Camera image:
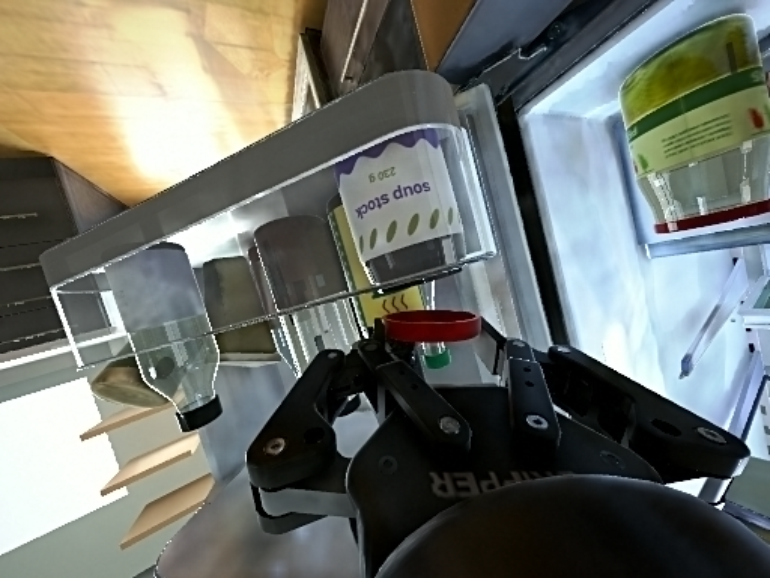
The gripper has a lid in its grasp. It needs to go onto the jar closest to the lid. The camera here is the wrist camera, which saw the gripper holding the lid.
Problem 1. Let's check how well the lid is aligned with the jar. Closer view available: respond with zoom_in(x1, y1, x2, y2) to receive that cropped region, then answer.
zoom_in(370, 210, 530, 370)
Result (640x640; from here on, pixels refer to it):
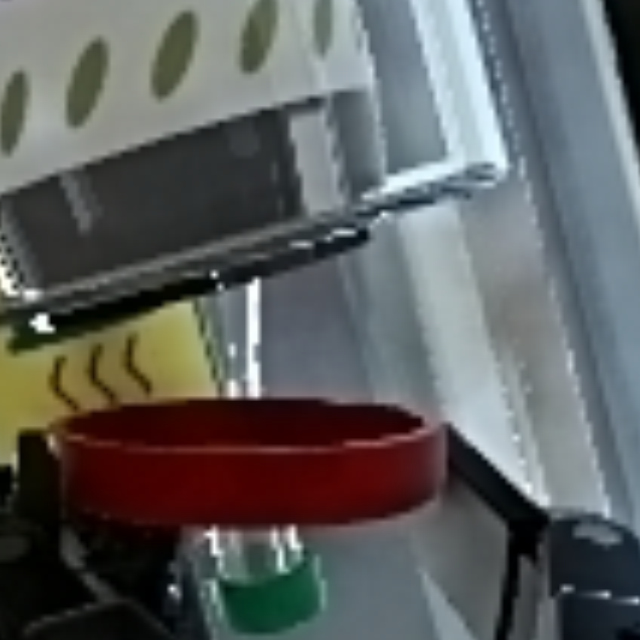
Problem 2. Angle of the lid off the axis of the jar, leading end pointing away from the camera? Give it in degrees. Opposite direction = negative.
+4
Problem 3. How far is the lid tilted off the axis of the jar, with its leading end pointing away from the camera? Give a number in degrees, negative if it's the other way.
+4
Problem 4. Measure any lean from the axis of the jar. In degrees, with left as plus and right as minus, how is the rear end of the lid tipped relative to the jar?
+13°
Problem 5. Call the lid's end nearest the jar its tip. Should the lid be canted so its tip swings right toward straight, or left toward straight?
Left
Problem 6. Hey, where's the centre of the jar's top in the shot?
[201, 284]
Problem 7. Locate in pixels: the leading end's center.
[237, 419]
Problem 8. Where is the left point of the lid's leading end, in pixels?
[48, 422]
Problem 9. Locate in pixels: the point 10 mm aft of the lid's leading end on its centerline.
[239, 479]
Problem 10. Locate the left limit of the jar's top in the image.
[36, 327]
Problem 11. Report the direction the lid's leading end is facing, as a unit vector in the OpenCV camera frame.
[-0.03, -1.00, -0.02]
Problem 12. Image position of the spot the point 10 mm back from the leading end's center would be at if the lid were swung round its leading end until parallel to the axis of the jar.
[252, 476]
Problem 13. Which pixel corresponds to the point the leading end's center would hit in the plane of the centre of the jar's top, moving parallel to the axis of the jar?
[201, 284]
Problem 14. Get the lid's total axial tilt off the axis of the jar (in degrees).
13°
